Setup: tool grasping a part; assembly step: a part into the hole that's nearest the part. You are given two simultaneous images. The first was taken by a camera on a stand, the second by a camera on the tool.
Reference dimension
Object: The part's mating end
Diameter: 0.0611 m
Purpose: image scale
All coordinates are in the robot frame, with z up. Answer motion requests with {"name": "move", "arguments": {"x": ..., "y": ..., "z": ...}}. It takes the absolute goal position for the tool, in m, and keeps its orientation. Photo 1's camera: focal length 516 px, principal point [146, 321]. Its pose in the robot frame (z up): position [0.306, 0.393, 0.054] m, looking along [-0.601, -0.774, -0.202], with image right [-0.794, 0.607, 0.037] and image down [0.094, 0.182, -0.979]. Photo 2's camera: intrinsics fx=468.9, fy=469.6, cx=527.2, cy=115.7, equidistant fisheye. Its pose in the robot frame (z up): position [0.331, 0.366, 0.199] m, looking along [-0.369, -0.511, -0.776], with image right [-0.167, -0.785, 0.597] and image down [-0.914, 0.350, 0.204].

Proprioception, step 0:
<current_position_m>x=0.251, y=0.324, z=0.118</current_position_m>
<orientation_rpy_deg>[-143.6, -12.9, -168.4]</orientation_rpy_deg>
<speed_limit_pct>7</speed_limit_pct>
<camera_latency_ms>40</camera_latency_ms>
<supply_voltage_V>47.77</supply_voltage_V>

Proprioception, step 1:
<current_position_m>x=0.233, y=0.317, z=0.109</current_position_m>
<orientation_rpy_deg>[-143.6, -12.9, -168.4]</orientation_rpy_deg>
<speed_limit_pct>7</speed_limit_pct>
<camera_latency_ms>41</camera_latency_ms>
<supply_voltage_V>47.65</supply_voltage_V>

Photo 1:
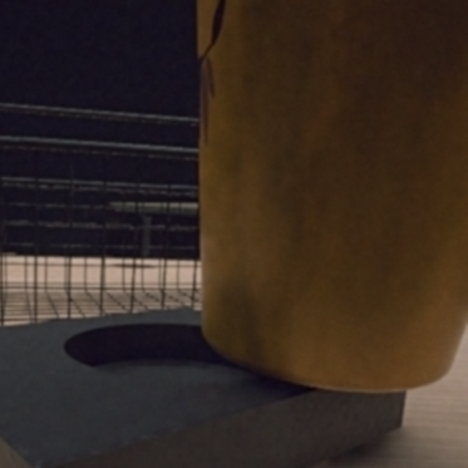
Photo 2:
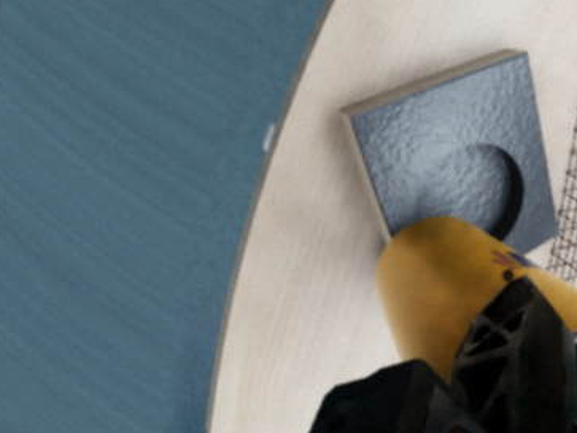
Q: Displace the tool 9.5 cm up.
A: {"name": "move", "arguments": {"x": 0.233, "y": 0.317, "z": 0.204}}
